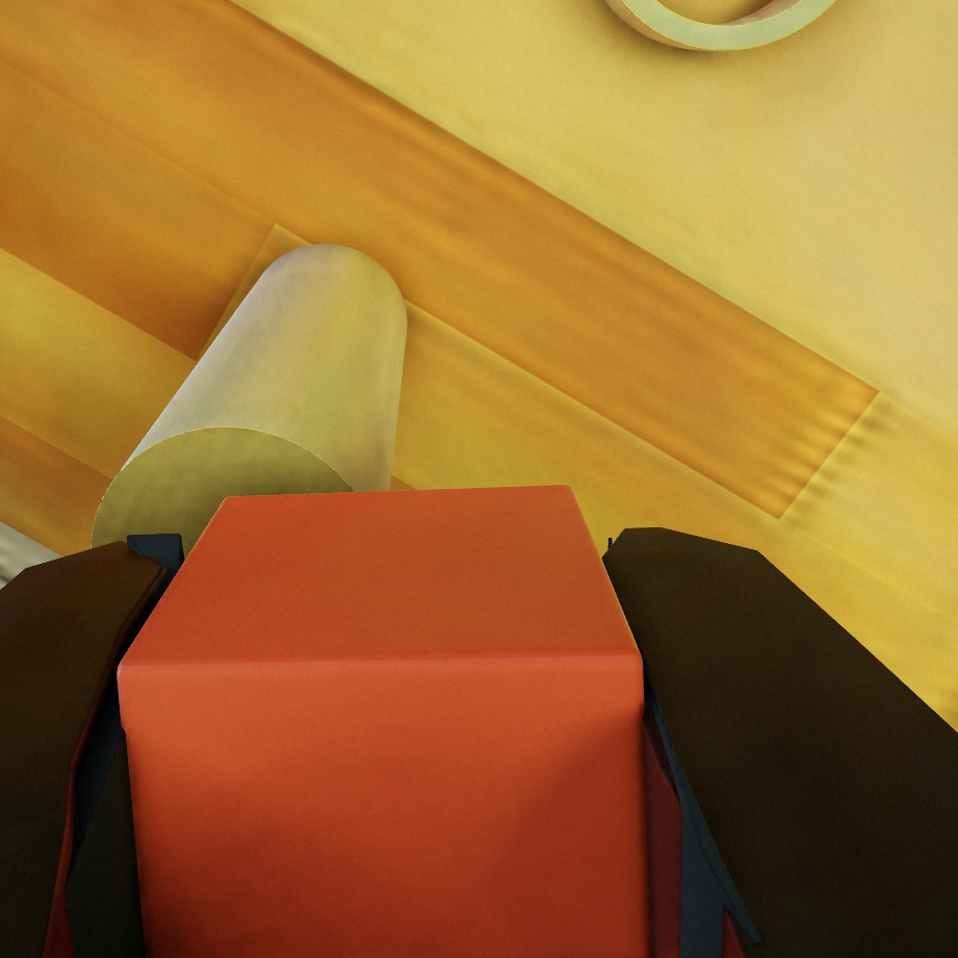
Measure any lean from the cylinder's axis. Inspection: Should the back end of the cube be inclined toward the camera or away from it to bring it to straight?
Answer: The back end should be inclined 8° away from the camera.

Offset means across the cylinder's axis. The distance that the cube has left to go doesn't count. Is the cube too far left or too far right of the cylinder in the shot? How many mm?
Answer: Right, 17 mm

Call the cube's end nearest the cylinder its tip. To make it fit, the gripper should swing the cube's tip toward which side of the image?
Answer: Left

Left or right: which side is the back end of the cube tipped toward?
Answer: Left

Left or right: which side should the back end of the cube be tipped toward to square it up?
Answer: Right
